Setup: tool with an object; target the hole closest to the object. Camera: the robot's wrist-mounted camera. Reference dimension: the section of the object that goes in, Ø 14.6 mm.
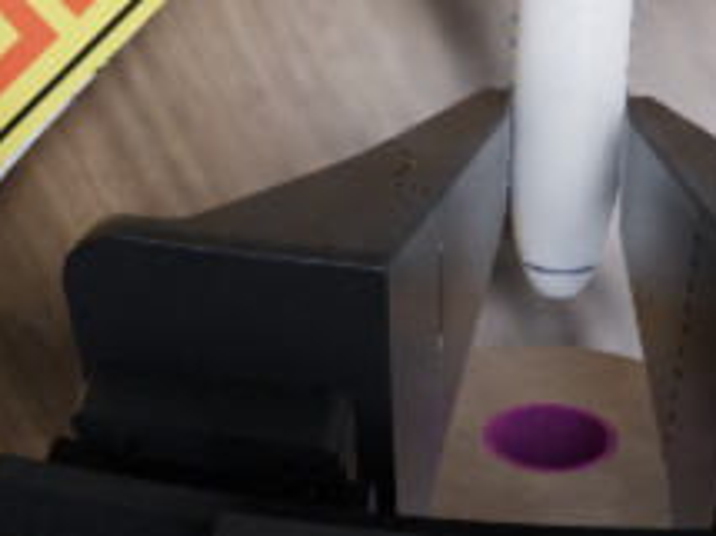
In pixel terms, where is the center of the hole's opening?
(550, 436)
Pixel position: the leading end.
(556, 298)
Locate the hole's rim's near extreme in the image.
(548, 468)
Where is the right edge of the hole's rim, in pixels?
(609, 439)
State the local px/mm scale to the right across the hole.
6.7
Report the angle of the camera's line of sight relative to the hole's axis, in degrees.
57°
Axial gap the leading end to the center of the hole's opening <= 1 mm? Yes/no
no
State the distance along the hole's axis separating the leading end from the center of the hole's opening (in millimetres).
25.8 mm
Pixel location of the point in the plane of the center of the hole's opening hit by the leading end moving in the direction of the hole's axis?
(547, 446)
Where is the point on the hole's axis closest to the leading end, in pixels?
(559, 289)
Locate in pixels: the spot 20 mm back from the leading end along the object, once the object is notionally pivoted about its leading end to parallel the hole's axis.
(564, 168)
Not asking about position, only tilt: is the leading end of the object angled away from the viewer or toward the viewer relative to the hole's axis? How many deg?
toward, 3°
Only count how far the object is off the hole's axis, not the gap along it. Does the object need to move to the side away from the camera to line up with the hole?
Yes
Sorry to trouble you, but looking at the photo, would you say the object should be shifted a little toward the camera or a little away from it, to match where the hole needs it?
away
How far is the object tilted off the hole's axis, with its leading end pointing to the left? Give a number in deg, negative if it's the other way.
-1
